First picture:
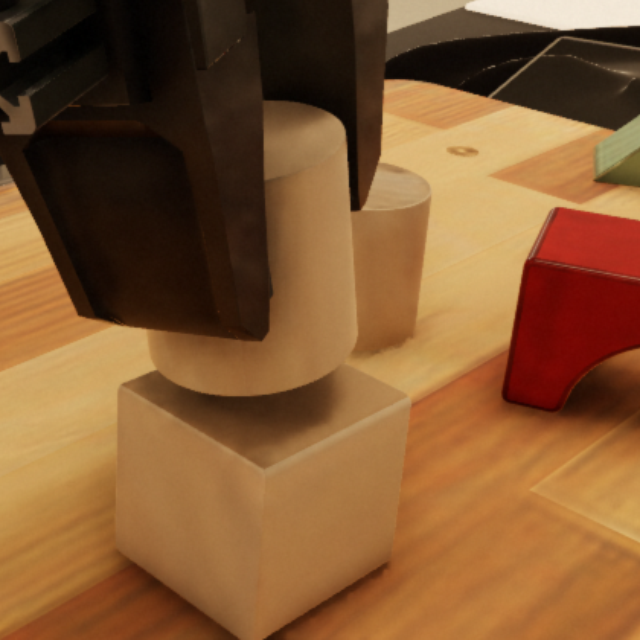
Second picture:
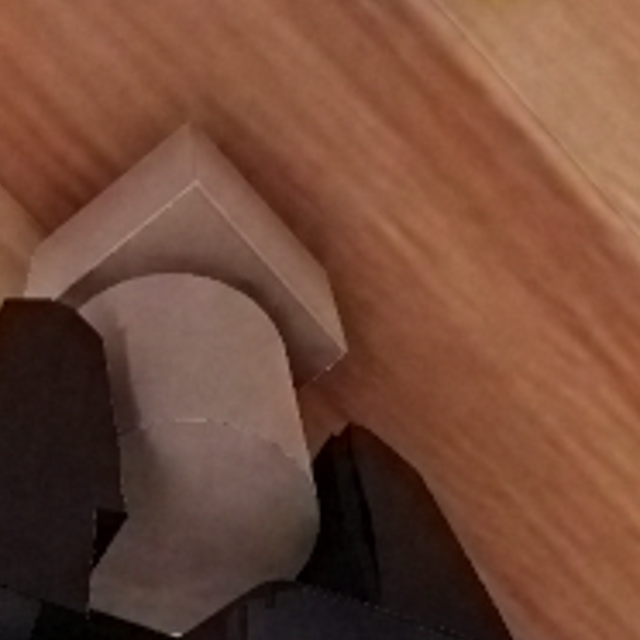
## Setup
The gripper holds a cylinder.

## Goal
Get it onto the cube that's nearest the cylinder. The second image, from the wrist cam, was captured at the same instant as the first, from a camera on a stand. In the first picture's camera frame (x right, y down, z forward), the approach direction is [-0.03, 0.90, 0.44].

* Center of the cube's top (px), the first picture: x=264, y=387
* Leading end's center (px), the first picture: x=252, y=339
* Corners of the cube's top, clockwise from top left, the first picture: x=113, y=381, x=264, y=320, x=415, y=394, x=264, y=471
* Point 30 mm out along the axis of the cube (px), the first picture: x=277, y=185
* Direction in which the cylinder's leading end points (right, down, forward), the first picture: [0.12, 0.87, 0.49]
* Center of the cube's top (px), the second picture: x=183, y=341
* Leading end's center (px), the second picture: x=167, y=377
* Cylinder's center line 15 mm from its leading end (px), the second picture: x=174, y=450
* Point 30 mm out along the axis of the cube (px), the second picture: x=187, y=453
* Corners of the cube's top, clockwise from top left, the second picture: x=14, y=327, x=196, y=178, x=351, y=353, x=171, y=490
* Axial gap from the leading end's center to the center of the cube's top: 6.5 mm
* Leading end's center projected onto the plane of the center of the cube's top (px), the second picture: x=167, y=355
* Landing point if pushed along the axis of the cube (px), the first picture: x=250, y=380
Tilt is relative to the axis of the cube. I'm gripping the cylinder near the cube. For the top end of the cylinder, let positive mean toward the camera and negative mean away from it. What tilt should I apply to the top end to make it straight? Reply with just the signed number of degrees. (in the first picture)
-4
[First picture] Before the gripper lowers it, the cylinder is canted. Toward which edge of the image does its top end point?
Left
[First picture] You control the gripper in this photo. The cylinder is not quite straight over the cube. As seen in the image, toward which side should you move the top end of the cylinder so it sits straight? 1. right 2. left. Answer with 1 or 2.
1
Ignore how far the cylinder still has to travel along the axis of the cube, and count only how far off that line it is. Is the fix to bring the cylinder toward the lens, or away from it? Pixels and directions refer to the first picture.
Toward the lens, 1.8 mm.
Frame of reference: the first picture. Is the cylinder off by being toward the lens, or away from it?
Away from the lens, 1.8 mm.
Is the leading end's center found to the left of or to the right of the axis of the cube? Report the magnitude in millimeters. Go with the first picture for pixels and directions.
2.0 mm left
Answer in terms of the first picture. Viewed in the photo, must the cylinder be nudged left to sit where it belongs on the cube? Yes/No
No
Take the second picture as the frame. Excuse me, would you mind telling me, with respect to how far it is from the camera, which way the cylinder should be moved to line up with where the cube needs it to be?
Nearer the camera
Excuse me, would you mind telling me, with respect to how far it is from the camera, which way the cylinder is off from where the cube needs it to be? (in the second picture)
Too far from the camera
